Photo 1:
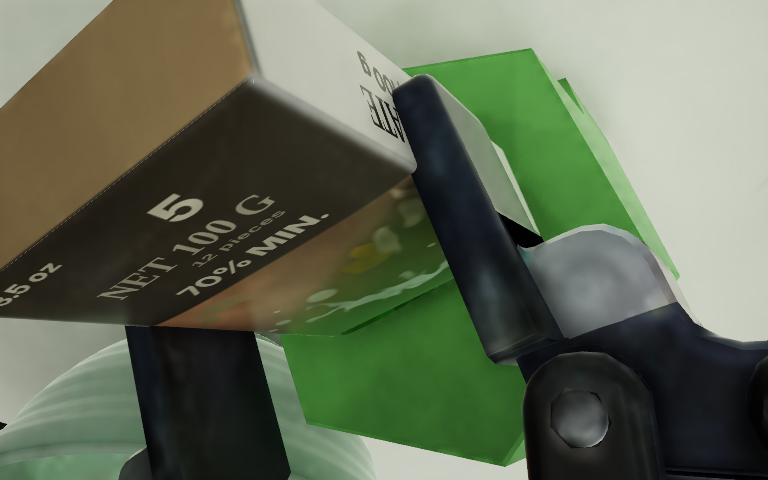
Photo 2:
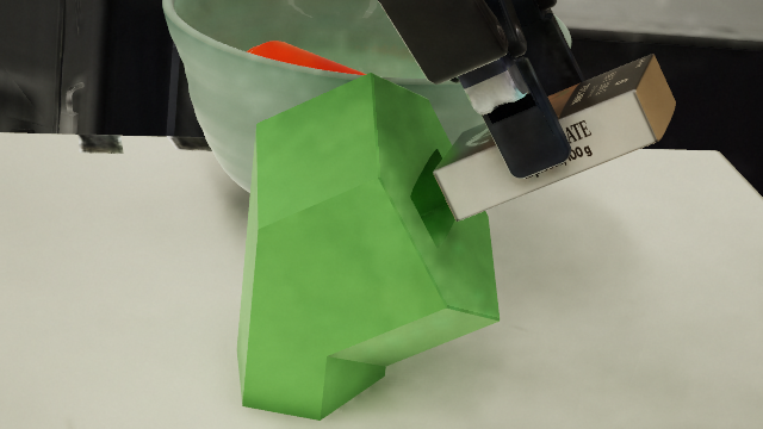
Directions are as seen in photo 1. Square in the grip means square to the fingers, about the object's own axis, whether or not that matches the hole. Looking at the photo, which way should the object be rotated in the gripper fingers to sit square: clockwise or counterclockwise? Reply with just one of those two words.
counterclockwise

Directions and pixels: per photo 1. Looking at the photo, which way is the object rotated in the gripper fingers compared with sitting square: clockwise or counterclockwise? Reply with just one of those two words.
clockwise

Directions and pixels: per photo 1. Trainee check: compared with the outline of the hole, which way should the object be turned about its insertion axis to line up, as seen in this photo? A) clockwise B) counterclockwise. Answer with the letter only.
B

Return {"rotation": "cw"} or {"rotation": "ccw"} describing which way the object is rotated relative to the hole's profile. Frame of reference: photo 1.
{"rotation": "cw"}

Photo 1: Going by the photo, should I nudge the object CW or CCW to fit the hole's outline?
Nudge it 3° CCW.

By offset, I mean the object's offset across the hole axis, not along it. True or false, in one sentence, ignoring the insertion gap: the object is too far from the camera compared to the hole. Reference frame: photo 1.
False, it is not too far from the camera.

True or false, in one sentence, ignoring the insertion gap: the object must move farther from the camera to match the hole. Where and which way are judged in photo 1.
True, it must move farther from the camera.

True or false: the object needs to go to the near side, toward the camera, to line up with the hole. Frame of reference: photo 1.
False
